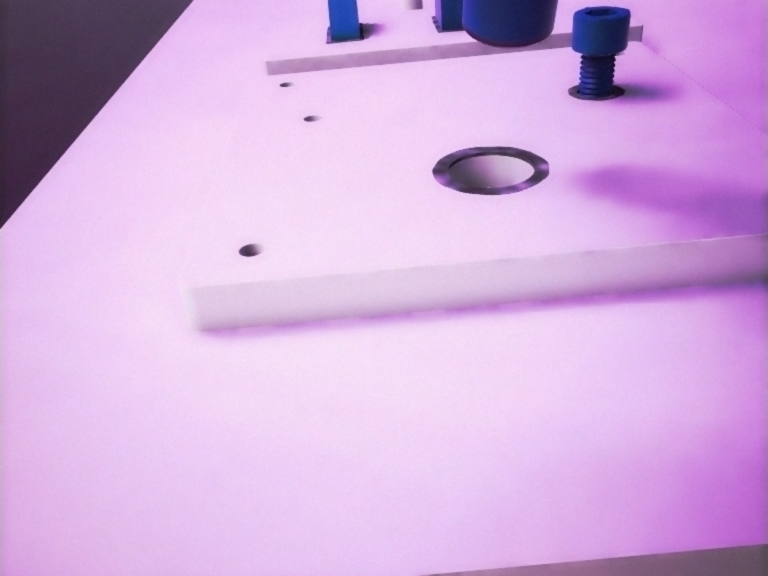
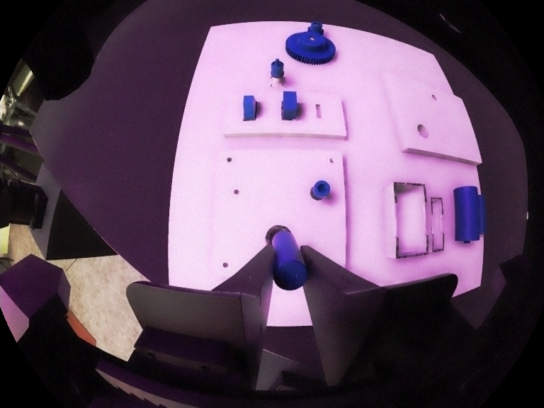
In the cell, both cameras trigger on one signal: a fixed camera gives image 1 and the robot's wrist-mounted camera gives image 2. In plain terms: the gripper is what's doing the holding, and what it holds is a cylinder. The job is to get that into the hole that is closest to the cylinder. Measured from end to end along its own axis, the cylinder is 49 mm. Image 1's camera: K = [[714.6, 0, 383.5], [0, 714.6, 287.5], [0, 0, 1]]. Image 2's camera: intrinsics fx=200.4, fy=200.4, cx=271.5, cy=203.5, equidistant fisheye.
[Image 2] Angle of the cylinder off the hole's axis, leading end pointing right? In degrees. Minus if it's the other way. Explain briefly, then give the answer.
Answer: Leading end at (283, 241)
30 mm back along its center line: (287, 259)
If it were straight, that would be at (285, 244)
The difference has a component of 1.7 px right
At about 1.91 px/mm, that's 1.7 / 1.91 = 0.9 mm
Its rear end leans asin(0.9 / 30) = 2° that way, so its leading end points left
Answer: -2
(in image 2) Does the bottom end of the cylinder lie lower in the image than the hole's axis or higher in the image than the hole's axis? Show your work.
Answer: Leading end at (283, 241), hole at (279, 239)
Gap along the axis ≈ 26.7 mm
Pushed straight in, it lands at (282, 240)
Its miss has a component of 1.0 px down in the image
Scale that way ≈ 1.24 px/mm
Offset = 1.0 / 1.24 = 0.8 mm
Answer: Lower
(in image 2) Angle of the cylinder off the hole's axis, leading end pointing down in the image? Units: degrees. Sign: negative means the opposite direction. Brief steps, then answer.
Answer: Leading end at (283, 241)
30 mm back along its center line: (287, 259)
If it were straight, that would be at (285, 244)
The difference has a component of 15.3 px down in the image
At about 1.88 px/mm, that's 15.3 / 1.88 = 8.1 mm
Its rear end leans asin(8.1 / 30) = 16° that way, so its leading end points up in the image
Answer: -16
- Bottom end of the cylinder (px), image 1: (507, 25)
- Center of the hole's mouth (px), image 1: (490, 169)
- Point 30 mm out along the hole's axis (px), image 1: (491, 6)
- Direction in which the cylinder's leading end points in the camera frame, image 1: [0.03, 0.66, 0.75]
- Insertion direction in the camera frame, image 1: [0.08, 0.83, 0.55]
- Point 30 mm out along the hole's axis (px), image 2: (279, 240)
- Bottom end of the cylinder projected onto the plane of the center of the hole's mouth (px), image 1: (505, 169)
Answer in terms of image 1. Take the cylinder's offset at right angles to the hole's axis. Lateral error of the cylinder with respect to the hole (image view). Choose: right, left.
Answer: Right
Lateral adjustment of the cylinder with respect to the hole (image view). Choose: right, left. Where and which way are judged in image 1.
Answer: Left
